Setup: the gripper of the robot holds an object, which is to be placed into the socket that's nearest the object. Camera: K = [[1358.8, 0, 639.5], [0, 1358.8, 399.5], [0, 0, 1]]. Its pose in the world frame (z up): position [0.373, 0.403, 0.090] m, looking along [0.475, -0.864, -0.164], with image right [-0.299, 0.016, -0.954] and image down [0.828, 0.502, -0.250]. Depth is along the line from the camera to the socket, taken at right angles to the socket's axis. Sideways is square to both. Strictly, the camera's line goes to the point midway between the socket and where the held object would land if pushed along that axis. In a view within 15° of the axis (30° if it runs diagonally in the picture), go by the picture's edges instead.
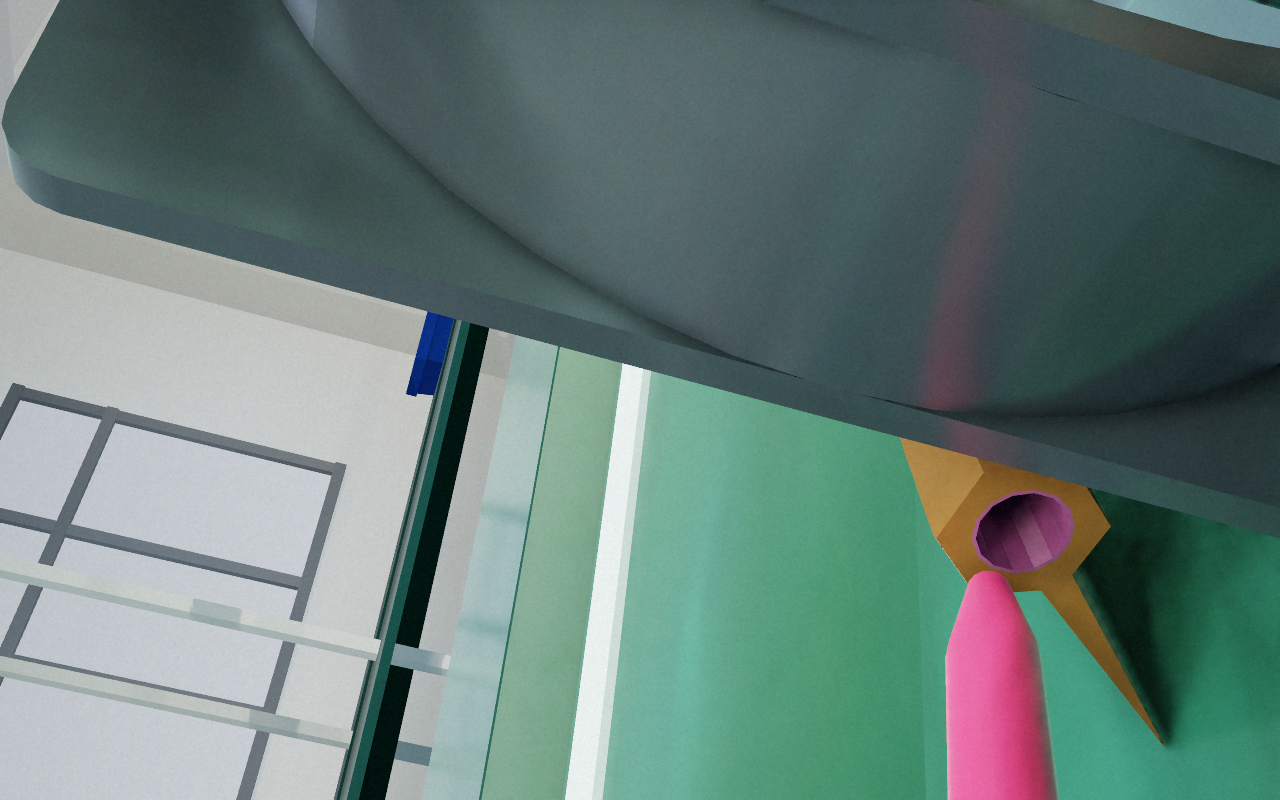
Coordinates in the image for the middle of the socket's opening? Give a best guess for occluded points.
[1023, 532]
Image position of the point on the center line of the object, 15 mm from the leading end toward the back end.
[995, 681]
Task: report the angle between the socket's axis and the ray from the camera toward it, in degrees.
39 deg
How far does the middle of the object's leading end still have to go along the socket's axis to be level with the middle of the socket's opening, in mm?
5 mm
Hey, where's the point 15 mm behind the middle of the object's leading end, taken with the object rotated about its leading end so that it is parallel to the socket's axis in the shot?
[1029, 694]
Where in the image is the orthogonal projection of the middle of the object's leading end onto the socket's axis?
[1037, 564]
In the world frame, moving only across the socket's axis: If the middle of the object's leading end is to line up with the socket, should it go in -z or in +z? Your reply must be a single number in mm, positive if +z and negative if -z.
-3
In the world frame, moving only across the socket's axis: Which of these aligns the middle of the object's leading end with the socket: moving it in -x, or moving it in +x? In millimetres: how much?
-x, 4 mm
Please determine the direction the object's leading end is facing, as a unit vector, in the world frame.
[0.02, -0.98, -0.22]
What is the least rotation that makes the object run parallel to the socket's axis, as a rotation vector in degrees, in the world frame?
[-13, 0, -1]
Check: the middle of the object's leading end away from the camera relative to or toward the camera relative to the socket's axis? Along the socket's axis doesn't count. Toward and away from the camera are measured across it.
away
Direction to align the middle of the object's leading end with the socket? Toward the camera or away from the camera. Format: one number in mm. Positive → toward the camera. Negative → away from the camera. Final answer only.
1
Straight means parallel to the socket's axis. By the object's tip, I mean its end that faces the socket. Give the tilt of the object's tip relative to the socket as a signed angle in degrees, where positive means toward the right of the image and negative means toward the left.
+9°
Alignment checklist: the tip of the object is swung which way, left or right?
right
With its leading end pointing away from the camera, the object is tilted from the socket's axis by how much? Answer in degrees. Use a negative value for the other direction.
9
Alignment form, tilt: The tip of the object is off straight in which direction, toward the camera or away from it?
The tip is off straight by 9° away from the camera.
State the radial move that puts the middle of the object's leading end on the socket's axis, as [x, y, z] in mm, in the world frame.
[-4.0, 0.0, -3.3]
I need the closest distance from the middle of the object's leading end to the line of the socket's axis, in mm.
5 mm
